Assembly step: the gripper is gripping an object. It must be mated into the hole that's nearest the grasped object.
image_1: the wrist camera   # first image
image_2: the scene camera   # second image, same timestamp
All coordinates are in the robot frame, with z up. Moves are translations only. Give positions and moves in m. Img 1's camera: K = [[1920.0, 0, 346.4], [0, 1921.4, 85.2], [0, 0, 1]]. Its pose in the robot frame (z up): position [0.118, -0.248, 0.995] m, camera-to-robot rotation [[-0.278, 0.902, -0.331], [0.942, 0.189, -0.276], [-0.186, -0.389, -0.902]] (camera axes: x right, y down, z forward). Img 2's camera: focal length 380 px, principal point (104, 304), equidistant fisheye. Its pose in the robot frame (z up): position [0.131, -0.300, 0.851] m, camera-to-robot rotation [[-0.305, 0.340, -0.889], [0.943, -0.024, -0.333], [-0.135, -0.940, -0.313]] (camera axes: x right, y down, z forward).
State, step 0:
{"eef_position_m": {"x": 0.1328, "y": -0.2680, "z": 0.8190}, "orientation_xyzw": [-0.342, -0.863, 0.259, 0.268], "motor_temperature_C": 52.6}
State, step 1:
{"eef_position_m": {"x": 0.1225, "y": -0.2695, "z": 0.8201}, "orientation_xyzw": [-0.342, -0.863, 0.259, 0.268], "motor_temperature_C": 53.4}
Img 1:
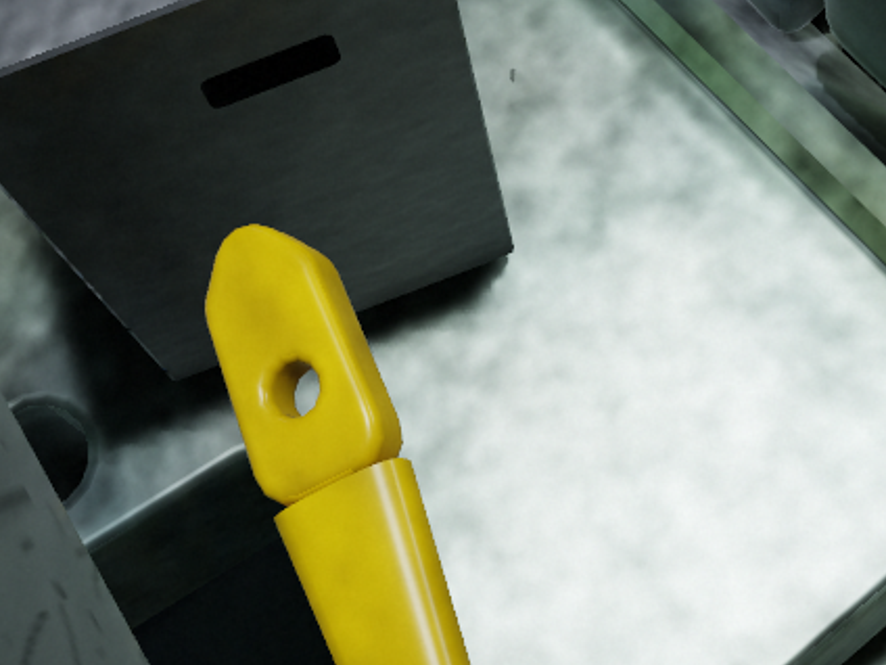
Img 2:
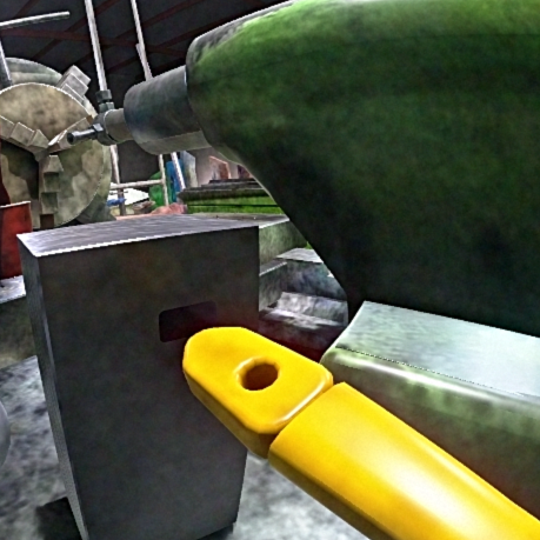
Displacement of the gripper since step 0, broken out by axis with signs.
{"x": -0.0103, "y": -0.0015, "z": 0.0011}
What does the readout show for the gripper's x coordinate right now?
0.1225
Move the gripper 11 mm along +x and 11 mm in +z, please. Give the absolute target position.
{"x": 0.1335, "y": -0.2695, "z": 0.8311}
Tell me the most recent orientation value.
[-0.342, -0.863, 0.259, 0.268]
